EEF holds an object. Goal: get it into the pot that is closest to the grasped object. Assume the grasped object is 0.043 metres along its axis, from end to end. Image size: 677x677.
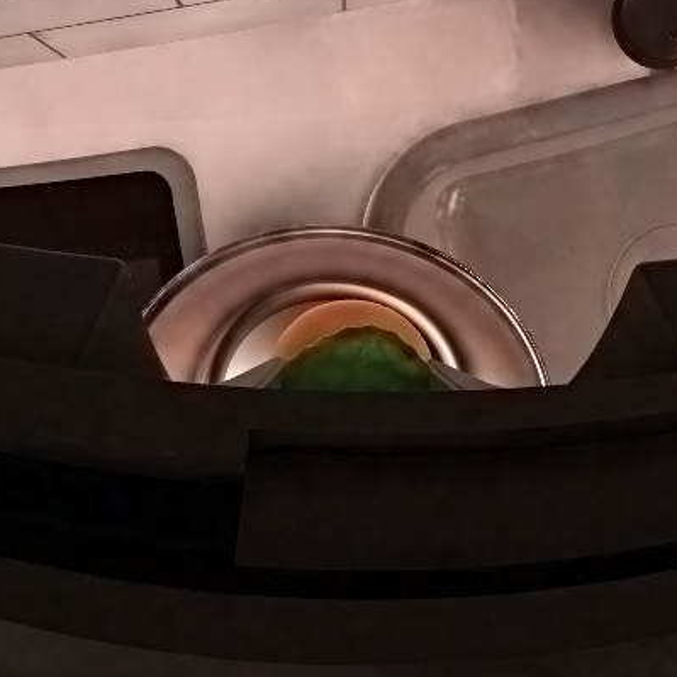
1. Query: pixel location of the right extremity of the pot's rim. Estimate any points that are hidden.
(544, 428)
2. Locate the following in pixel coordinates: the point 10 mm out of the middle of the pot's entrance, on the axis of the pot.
(328, 449)
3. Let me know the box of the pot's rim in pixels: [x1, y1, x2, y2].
[114, 234, 543, 617]
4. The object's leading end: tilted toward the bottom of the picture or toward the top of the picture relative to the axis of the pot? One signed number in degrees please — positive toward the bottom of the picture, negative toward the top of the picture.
1.1
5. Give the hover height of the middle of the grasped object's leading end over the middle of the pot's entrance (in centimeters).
1.9 cm
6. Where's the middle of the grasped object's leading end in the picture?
(351, 372)
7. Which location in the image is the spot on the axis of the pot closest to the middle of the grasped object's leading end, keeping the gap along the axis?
(328, 458)
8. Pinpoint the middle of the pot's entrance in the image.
(328, 439)
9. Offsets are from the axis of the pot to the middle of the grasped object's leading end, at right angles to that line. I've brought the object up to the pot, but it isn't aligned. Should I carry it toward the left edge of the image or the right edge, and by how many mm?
The left edge, 5 mm
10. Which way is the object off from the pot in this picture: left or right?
right
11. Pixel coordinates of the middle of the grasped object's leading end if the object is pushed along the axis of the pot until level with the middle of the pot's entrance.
(349, 360)
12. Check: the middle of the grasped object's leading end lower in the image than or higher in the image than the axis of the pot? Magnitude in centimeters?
Higher, 2.2 cm
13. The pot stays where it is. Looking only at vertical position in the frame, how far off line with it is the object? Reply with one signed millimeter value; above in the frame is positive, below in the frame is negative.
+22 mm
